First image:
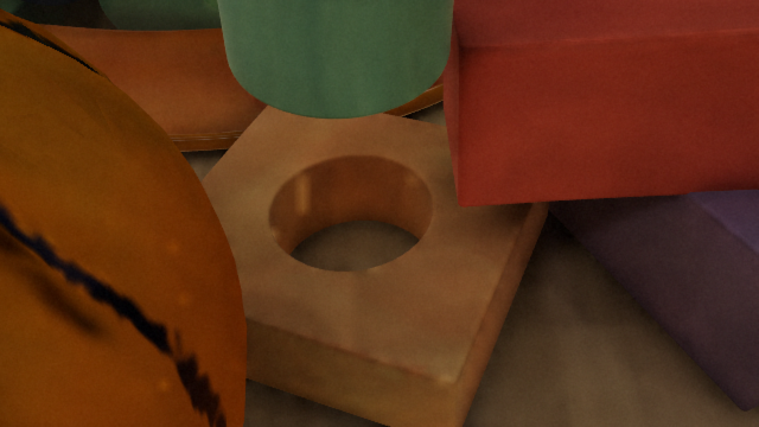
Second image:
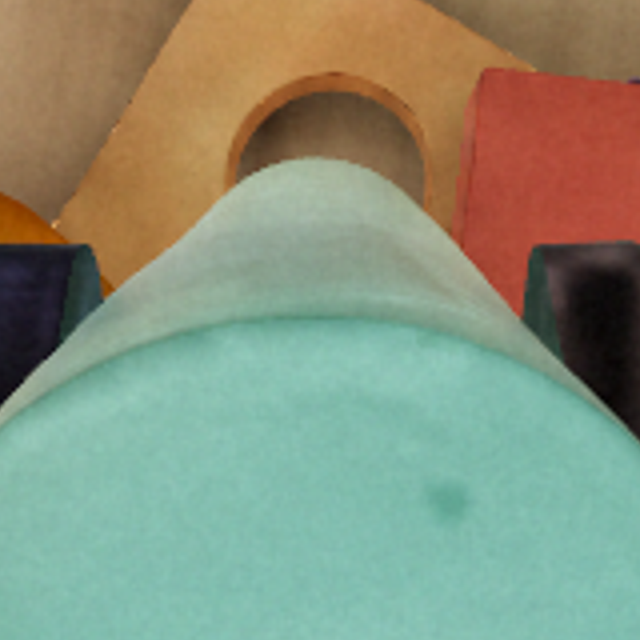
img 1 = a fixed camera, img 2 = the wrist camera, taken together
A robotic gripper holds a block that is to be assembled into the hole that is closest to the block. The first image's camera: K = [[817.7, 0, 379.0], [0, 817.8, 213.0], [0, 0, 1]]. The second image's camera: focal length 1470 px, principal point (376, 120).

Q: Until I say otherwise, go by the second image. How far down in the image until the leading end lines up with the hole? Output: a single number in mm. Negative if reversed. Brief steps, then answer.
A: Leading end at (316, 286), hole at (329, 181)
Gap along the axis ≈ 52.0 mm
Pushed straight in, it lands at (325, 286)
Its miss has a component of 105.3 px down in the image
Scale that way ≈ 5.57 px/mm
Offset = 105.3 / 5.57 = 18.9 mm
=> -18.9

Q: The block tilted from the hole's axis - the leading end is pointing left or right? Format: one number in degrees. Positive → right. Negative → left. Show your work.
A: Leading end at (316, 286)
50 mm back along its center line: (314, 342)
If it were straight, that would be at (302, 286)
The difference has a component of 12.1 px right
At about 9.09 px/mm, that's 12.1 / 9.09 = 1.3 mm
Its upper end leans asin(1.3 / 50) = 1° that way, so its leading end points left
=> -1

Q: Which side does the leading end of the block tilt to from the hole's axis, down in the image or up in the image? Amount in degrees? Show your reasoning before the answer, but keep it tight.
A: Leading end at (316, 286)
50 mm back along its center line: (314, 342)
If it were straight, that would be at (302, 286)
The difference has a component of 55.9 px down in the image
At about 9.16 px/mm, that's 55.9 / 9.16 = 6.1 mm
Its upper end leans asin(6.1 / 50) = 7° that way, so its leading end points up in the image
=> up, 7 degrees

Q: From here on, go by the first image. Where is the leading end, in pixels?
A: (338, 48)

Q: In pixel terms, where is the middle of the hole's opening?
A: (352, 209)

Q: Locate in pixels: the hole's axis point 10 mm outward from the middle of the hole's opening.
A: (348, 174)

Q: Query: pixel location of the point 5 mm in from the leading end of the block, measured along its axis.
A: (337, 23)

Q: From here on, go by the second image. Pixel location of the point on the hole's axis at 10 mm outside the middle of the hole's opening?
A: (328, 177)

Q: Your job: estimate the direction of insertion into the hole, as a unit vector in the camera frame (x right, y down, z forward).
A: [-0.01, 0.11, 0.99]

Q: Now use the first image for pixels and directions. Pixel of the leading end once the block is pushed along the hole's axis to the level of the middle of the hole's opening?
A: (360, 267)

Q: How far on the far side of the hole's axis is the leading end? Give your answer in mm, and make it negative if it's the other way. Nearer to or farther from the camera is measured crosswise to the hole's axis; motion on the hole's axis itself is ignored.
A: -18.9

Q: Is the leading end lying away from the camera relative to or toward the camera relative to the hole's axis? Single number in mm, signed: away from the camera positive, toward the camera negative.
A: -18.9
